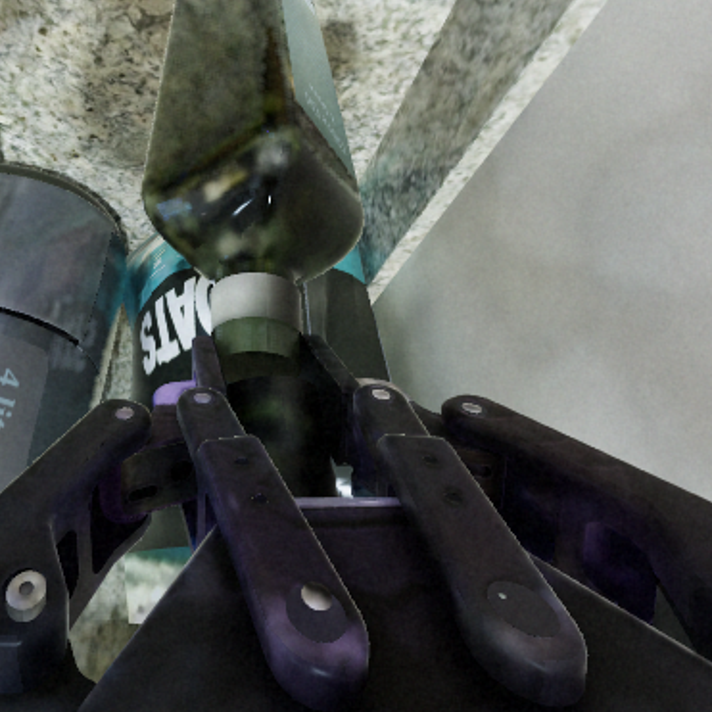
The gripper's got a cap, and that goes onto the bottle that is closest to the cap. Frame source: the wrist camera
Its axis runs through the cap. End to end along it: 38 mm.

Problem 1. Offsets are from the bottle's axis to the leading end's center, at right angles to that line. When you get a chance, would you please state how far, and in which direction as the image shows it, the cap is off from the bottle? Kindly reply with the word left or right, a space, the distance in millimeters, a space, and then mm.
right 2 mm
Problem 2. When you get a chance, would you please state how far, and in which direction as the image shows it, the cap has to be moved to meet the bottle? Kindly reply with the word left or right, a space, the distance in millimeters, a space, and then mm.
left 2 mm
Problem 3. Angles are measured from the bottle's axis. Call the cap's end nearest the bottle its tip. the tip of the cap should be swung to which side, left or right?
right
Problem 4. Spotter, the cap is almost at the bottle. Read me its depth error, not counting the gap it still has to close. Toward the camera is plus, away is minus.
+4 mm
